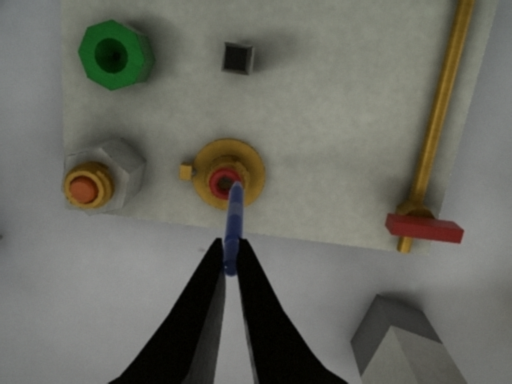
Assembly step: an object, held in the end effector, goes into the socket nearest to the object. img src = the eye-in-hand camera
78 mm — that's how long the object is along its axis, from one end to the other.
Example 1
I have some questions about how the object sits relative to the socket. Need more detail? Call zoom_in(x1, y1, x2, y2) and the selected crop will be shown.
zoom_in(190, 140, 290, 240)
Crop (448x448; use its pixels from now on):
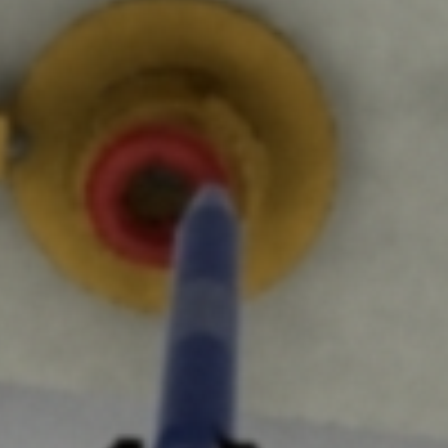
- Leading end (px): [212, 195]
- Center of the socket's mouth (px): [156, 201]
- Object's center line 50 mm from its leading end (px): [197, 412]
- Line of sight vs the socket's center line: 17°
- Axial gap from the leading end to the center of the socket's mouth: 1.4 mm
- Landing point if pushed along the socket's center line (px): [213, 192]
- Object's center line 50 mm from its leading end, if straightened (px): [171, 340]
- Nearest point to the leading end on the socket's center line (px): [155, 204]
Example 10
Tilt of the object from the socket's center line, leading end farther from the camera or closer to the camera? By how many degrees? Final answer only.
Closer, 7°
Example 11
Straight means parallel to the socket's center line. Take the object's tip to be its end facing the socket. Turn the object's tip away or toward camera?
away
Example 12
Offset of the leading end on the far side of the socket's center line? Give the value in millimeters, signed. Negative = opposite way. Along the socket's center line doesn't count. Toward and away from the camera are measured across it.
-3.4
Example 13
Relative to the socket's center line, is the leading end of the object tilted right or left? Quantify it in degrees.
Left, 5°
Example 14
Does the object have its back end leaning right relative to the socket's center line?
Yes
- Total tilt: 9°
